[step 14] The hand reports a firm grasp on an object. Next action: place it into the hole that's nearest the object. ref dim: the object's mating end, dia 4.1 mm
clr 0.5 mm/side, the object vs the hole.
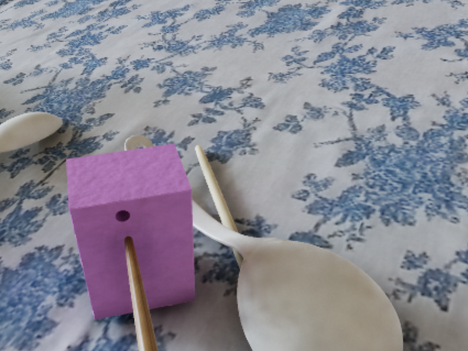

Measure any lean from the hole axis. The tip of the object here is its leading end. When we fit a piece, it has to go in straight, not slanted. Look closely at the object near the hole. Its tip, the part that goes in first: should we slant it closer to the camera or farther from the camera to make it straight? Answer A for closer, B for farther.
A
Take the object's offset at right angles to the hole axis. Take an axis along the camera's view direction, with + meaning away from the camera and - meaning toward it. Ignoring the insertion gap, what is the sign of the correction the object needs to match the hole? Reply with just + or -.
-
